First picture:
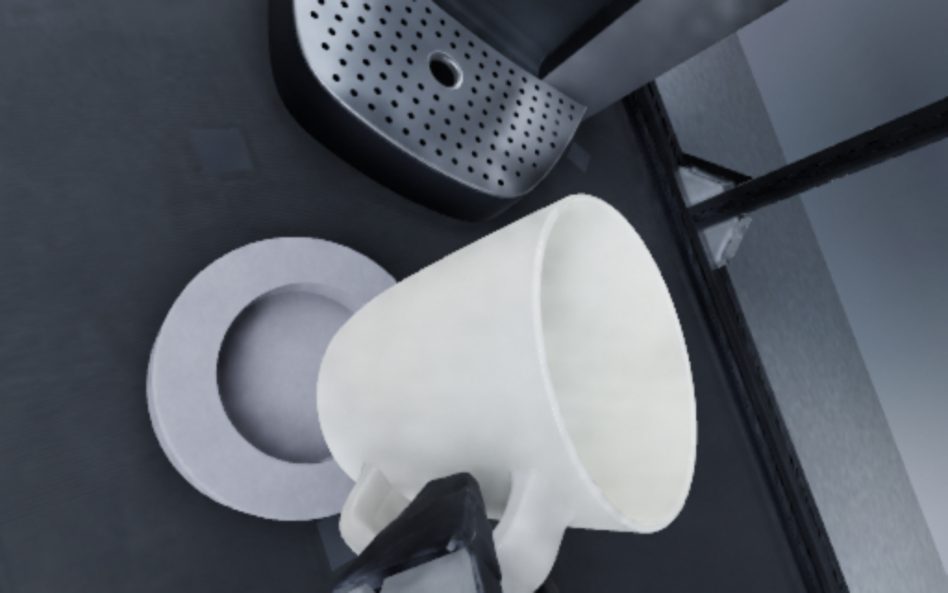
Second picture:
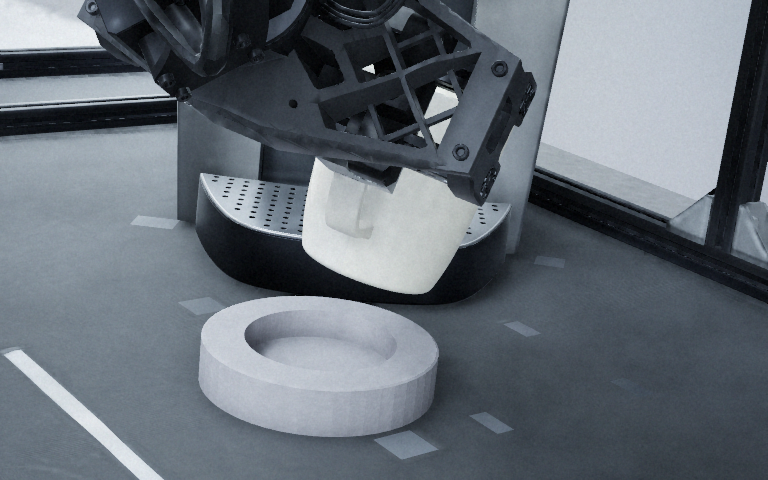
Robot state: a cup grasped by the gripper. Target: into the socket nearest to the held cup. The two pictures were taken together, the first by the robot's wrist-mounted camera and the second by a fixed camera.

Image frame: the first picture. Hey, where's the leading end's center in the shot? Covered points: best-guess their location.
(390, 398)

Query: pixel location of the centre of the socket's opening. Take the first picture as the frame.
(314, 369)

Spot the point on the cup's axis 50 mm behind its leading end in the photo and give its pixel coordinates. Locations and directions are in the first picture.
(509, 375)

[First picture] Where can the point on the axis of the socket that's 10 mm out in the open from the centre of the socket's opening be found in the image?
(323, 365)

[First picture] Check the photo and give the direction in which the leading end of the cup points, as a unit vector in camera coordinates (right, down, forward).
[-0.76, 0.25, 0.61]

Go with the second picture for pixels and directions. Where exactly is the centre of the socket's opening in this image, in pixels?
(320, 338)

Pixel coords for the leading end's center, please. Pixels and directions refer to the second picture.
(365, 269)

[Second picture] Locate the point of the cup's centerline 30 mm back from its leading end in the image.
(388, 206)

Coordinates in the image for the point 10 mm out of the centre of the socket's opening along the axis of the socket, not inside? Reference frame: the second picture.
(322, 318)

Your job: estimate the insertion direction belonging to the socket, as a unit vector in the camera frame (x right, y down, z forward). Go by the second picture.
[-0.10, 0.94, 0.32]

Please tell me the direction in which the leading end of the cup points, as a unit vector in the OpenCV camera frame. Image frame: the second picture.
[-0.33, 0.92, 0.19]

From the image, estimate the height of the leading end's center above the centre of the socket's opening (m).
0.039 m

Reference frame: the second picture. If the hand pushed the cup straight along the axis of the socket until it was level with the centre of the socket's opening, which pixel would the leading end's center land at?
(357, 351)

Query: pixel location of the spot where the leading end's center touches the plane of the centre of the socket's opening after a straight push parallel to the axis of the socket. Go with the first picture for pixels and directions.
(346, 408)

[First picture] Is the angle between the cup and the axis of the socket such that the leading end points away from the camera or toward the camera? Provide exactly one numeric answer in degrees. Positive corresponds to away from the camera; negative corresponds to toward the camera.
-15

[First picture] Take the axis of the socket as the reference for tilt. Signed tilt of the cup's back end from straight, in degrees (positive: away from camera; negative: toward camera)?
+15°

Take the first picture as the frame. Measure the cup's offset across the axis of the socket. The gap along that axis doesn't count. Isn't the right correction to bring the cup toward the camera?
Yes

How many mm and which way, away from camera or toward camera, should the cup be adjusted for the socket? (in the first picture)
8 mm toward the camera.

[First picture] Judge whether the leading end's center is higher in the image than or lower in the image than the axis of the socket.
lower

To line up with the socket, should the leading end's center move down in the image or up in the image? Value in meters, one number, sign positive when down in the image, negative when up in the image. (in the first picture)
-0.018

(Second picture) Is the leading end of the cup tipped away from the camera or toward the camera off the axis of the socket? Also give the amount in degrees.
toward, 7°
